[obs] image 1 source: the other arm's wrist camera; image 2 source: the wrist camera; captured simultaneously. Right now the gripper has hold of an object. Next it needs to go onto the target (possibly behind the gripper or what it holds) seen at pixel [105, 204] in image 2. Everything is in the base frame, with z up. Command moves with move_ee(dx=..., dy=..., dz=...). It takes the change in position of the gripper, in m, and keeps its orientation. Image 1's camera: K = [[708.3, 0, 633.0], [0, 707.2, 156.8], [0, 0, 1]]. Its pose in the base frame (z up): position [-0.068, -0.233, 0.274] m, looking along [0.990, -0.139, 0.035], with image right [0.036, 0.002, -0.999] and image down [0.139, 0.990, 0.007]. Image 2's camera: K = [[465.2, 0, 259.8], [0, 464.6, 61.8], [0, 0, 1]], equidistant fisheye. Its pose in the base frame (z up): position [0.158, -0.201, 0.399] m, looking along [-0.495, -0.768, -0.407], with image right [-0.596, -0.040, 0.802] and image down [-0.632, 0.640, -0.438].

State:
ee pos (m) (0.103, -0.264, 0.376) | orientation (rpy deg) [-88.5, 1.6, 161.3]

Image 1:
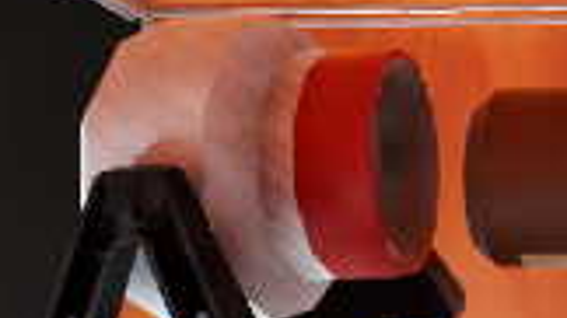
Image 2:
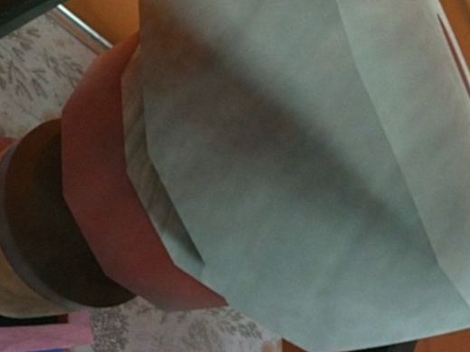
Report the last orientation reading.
[-88.5, 1.6, 161.3]

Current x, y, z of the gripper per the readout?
(0.103, -0.264, 0.376)
